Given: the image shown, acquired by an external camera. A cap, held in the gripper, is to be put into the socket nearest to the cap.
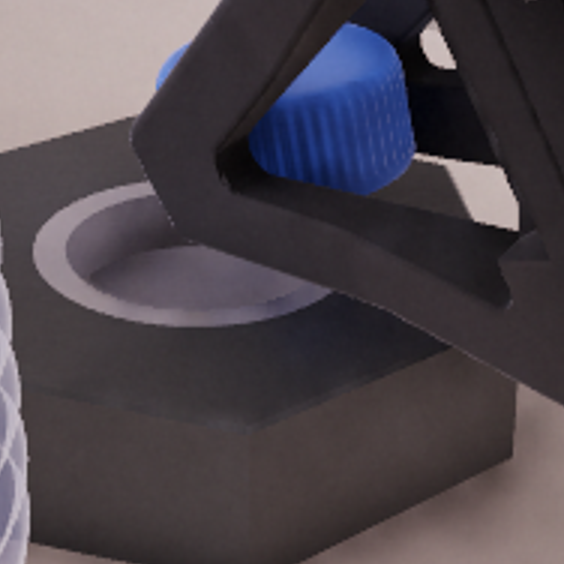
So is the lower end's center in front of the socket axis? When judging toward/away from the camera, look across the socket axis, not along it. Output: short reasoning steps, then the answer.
Lower end at (293, 159), socket at (197, 248)
Gap along the axis ≈ 10.5 mm
Pushed straight in, it lands at (293, 234)
Its miss has a component of 14.9 px away from the viewer
Scale that way ≈ 3.85 px/mm
Offset = 14.9 / 3.85 = 3.9 mm
Answer: No

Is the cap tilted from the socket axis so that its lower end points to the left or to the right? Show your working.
Lower end at (293, 159)
10 mm back along its center line: (281, 84)
If it were straight, that would be at (293, 85)
The difference has a component of 12.0 px to the left
At about 8.62 px/mm, that's 12.0 / 8.62 = 1.4 mm
Its rear end leans asin(1.4 / 10) = 8° that way, so its lower end points to the right
Answer: Right
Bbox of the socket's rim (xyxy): [66, 191, 324, 310]
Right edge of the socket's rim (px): (325, 249)
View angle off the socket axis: 61°
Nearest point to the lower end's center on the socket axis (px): (195, 171)
